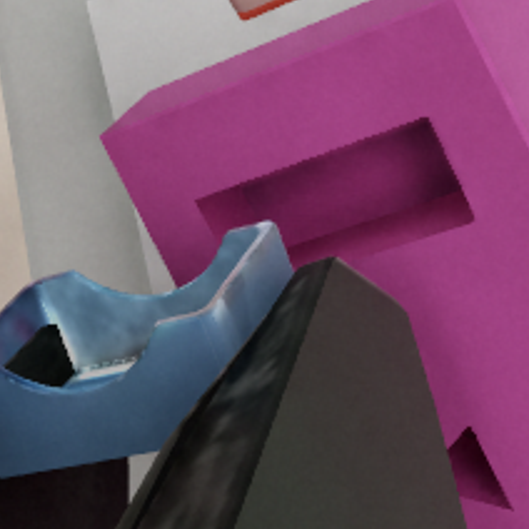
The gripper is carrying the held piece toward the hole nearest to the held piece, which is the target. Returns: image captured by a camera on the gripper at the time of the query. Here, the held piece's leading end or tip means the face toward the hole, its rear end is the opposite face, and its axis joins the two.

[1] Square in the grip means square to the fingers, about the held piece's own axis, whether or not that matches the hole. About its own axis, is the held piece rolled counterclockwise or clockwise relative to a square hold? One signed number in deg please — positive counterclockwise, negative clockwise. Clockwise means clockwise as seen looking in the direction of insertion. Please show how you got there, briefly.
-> Across its leading end, its midline runs from [148, 249] to [193, 354]
Square in the fingers, that would run from [148, 249] to [193, 354]
So it's rolled about 0°
Answer: 0
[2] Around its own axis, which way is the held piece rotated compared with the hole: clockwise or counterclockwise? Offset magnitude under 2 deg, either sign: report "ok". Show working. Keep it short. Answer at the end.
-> Across its leading end, its midline runs from [148, 249] to [193, 354]
Matched to the hole, that would run from [145, 250] to [197, 353]
So it's rolled about 4° clockwise
Answer: Clockwise
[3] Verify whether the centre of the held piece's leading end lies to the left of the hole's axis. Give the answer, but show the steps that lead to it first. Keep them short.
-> Leading end at [171, 302], hole at [331, 209]
Gap along the axis ≈ 21.4 mm
Pushed straight in, it lands at [253, 194]
Its miss has a component of 79.1 px left
Scale that way ≈ 10.75 px/mm
Offset = 79.1 / 10.75 = 7.4 mm
Answer: Yes
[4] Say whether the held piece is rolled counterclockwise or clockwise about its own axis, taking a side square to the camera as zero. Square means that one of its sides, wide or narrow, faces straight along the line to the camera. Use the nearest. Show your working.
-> Across its leading end, its midline runs from [148, 249] to [193, 354]
Square to the camera, that would run from [126, 264] to [217, 340]
So it's rolled about 33° clockwise
Answer: Clockwise
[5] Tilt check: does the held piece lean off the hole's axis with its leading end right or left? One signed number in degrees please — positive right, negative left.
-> 0
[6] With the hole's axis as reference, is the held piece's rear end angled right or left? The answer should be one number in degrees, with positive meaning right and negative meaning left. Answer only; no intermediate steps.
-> 0
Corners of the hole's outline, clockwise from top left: [194, 200], [427, 115], [480, 220], [243, 295]
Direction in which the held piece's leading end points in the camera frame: [0.42, -0.24, 0.88]
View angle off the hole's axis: 29 deg
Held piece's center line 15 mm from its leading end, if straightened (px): [95, 401]
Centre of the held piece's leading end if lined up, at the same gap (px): [259, 322]
